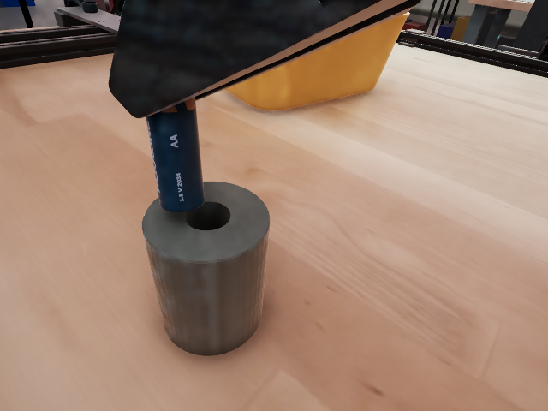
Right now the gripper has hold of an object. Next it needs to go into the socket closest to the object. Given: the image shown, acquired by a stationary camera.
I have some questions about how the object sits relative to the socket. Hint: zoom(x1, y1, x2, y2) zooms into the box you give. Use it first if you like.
zoom(90, 70, 300, 280)
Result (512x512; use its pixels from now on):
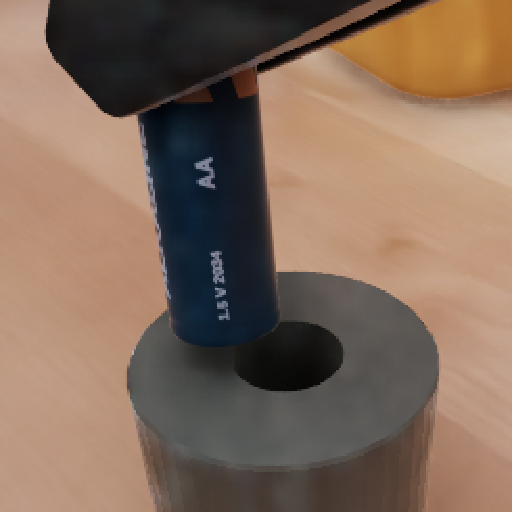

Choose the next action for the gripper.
Swing the object's tail end 12° towards the camera, pivoting on its bottom. Shift the object 7.6 mm right and 3.0 mm towards the camera. Then push it straight in.
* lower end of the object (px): (227, 325)
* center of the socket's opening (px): (288, 354)
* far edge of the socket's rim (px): (283, 321)
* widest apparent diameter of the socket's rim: 113 px
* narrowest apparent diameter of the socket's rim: 70 px
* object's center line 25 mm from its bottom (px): (203, 137)
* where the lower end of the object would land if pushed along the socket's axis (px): (229, 345)
